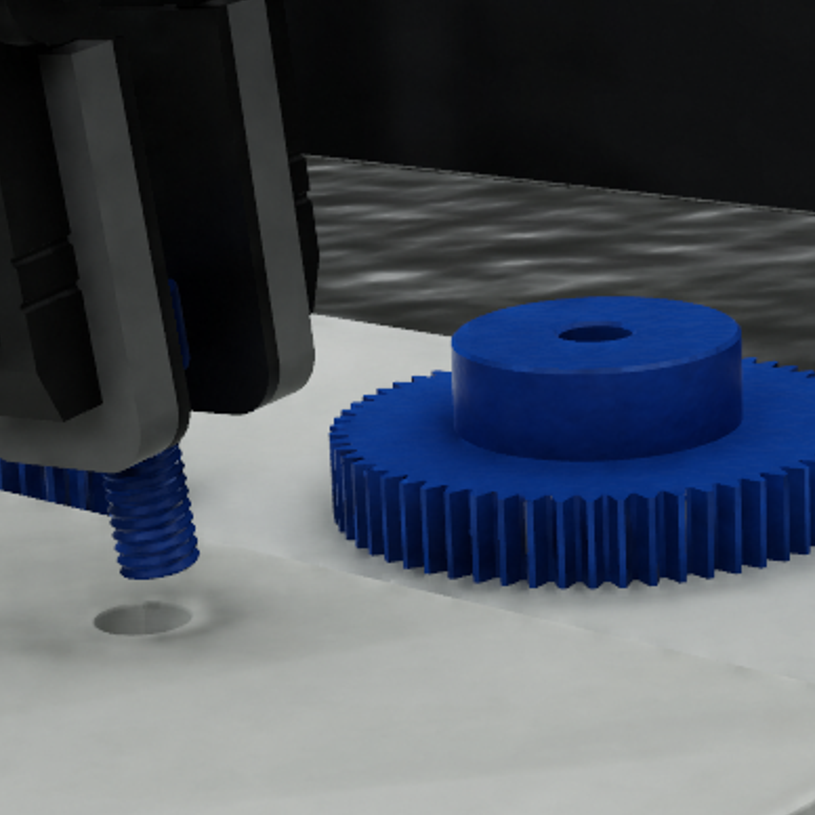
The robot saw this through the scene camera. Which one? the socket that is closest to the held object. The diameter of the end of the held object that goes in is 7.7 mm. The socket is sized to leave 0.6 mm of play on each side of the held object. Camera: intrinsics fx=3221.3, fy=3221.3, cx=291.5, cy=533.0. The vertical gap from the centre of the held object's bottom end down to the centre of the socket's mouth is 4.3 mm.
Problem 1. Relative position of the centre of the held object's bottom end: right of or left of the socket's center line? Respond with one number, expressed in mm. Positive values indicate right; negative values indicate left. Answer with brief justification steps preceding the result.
Bottom at (159, 564), socket at (142, 616)
Gap along the axis ≈ 4.3 mm
Pushed straight in, it lands at (163, 607)
Its miss has a component of 20.7 px right
Scale that way ≈ 10.69 px/mm
Offset = 20.7 / 10.69 = 1.9 mm
So: 1.9
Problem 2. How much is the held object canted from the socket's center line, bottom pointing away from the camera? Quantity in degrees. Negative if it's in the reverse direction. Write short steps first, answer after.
Bottom at (159, 564)
10 mm back along its center line: (141, 463)
If it were straight, that would be at (151, 462)
The difference has a component of 0.5 px towards the camera
At about 3.09 px/mm, that's 0.5 / 3.09 = 0.2 mm
Its upper end leans asin(0.2 / 10) = 1° that way, so its bottom points away from the camera
So: 1
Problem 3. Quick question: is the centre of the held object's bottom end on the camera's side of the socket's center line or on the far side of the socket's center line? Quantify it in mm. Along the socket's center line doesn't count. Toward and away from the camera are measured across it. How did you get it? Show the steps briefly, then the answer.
Bottom at (159, 564), socket at (142, 616)
Gap along the axis ≈ 4.3 mm
Pushed straight in, it lands at (163, 607)
Its miss has a component of 7.5 px away from the camera
Scale that way ≈ 3.52 px/mm
Offset = 7.5 / 3.52 = 2.1 mm
So: Far side, 2.1 mm
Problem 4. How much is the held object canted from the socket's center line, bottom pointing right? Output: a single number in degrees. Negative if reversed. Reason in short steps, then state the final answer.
Bottom at (159, 564)
10 mm back along its center line: (141, 463)
If it were straight, that would be at (151, 462)
The difference has a component of 10.4 px left
At about 10.81 px/mm, that's 10.4 / 10.81 = 1.0 mm
Its upper end leans asin(1.0 / 10) = 6° that way, so its bottom points right
So: 6
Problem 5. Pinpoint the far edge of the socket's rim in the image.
(141, 600)
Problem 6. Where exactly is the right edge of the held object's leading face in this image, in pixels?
(201, 557)
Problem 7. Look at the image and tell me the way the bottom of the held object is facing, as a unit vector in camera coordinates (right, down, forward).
[0.15, 0.93, 0.33]
